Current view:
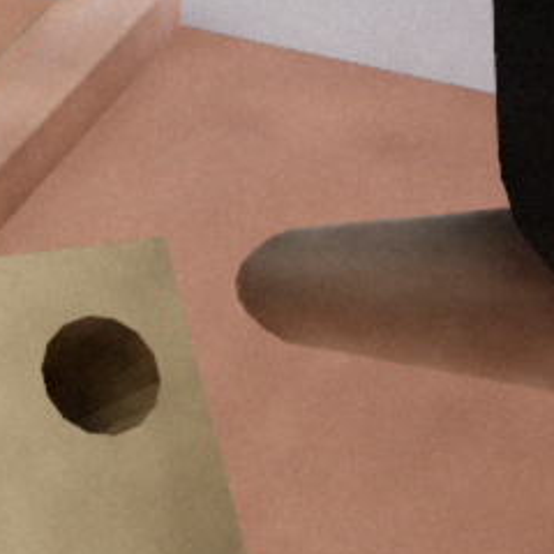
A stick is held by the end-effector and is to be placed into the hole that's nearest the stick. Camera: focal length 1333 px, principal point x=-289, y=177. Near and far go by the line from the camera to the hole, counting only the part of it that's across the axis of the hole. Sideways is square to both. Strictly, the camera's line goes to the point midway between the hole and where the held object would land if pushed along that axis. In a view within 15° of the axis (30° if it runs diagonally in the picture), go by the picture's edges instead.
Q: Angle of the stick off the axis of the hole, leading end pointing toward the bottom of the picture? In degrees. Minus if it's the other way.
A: -16

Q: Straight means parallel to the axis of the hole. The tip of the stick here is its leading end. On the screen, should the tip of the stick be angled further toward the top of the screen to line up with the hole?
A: No

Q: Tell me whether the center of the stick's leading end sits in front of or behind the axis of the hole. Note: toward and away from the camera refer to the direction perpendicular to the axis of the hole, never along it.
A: Behind

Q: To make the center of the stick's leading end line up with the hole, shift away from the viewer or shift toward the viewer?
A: Toward

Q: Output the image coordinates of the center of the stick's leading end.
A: x=273, y=285

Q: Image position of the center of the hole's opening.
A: x=101, y=374

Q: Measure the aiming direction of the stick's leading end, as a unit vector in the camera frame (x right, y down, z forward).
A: [-0.12, 0.06, 0.99]

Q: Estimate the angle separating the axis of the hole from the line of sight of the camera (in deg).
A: 23°

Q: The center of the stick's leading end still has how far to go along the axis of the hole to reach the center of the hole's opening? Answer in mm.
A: 31.7 mm

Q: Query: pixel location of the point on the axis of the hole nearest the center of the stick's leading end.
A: x=244, y=297

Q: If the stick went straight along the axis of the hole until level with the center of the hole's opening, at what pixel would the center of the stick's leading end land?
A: x=124, y=365
